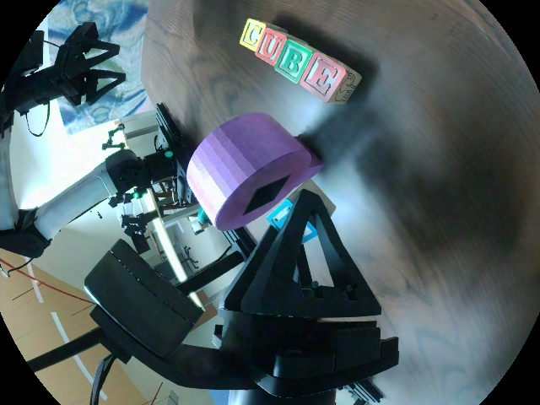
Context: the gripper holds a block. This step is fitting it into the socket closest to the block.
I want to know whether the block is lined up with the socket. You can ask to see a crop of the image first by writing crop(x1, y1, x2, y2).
crop(220, 130, 340, 250)
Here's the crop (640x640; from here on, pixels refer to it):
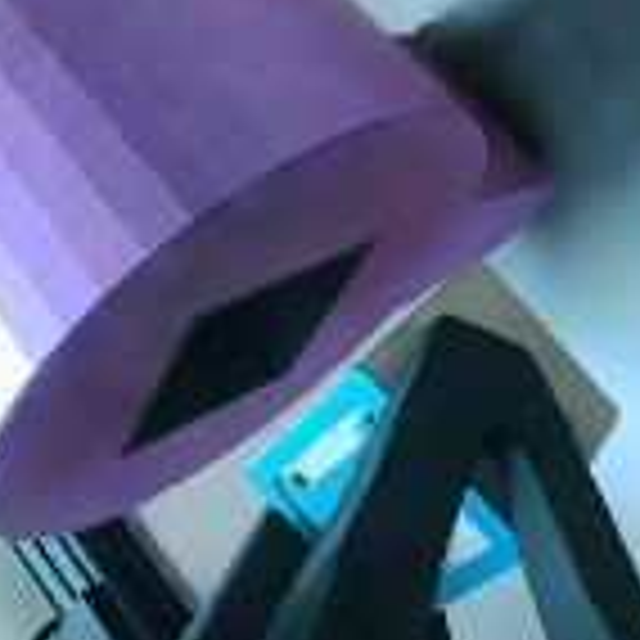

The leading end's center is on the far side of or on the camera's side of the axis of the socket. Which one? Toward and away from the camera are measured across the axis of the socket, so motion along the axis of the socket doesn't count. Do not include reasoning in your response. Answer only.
camera's side

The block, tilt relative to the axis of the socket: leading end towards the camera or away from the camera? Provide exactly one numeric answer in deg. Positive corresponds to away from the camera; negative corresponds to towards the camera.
-12.3

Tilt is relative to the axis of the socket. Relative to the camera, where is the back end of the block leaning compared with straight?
Away from the camera

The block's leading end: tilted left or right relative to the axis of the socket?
left

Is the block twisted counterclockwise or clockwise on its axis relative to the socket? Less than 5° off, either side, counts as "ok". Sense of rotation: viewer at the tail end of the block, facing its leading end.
ok
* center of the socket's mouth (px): (247, 349)
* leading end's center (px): (358, 362)
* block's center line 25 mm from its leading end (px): (487, 502)
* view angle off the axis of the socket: 72.9°
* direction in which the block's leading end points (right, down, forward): [-0.68, -0.73, 0.05]
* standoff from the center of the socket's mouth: 12.5 mm
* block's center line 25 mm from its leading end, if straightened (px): (481, 511)
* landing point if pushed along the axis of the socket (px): (299, 291)
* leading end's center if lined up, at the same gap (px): (302, 418)
